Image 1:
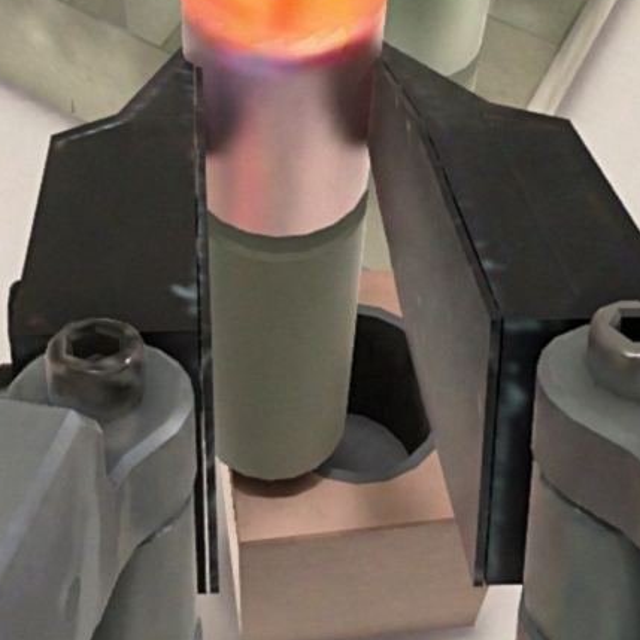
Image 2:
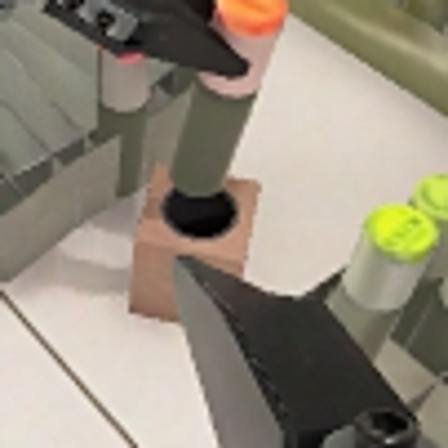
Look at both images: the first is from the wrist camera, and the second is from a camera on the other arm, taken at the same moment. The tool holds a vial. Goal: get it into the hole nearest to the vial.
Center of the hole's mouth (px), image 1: [354, 388]
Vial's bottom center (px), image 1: [270, 417]
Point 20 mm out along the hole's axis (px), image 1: [362, 317]
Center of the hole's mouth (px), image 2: [199, 210]
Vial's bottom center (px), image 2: [195, 177]
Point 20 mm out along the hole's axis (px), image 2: [206, 171]
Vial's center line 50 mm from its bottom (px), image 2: [229, 74]
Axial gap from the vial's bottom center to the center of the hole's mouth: 3 mm
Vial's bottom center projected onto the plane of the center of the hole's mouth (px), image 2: [194, 182]
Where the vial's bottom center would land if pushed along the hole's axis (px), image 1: [270, 425]

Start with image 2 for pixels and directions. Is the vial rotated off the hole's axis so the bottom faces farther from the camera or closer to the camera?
Farther

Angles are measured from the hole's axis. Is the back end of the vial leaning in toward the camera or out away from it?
toward

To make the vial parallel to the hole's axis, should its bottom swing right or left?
Right

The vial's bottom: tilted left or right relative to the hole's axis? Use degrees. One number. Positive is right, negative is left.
-6

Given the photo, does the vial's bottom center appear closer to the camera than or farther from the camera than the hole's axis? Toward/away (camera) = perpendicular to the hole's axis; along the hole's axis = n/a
Farther

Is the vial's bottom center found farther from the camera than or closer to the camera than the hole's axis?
Farther

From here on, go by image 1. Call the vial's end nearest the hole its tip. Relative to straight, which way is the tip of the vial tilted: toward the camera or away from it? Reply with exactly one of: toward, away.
toward

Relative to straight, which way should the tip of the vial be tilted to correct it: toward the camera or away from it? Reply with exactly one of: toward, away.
away
